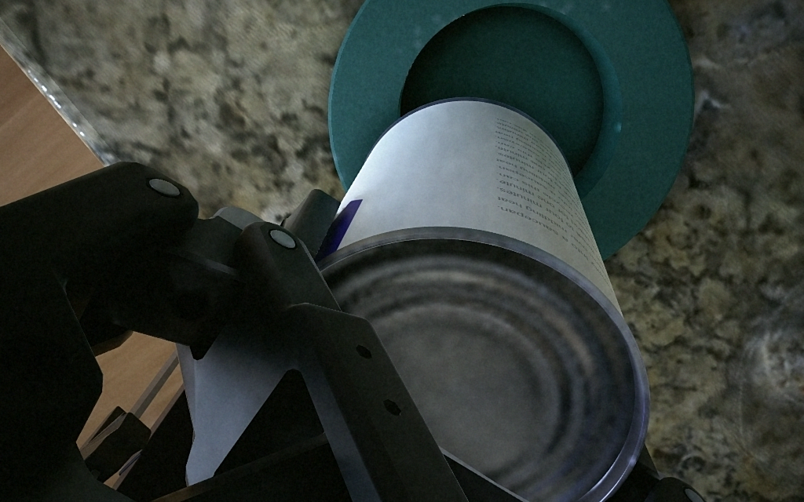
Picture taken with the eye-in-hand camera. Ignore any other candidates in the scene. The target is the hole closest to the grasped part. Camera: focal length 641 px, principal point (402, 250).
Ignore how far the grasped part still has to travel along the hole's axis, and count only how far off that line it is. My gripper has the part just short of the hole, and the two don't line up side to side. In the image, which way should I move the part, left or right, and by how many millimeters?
Right, 14.9 mm
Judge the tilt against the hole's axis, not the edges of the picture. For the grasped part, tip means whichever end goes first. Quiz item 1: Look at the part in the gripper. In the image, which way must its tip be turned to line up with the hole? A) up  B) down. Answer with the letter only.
B
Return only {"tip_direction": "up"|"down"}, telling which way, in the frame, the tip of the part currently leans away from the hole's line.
{"tip_direction": "up"}
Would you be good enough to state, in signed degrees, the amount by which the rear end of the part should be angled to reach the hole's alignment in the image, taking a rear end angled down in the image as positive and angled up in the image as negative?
-6°
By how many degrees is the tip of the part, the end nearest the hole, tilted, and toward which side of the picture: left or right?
5° to the right
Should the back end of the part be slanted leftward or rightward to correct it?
It should be slanted rightward.
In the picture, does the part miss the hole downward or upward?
It misses downward in the picture.
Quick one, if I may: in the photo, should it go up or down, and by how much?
Up, 27.5 mm
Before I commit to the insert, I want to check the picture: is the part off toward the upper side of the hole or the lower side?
It's off toward the lower side in the picture.
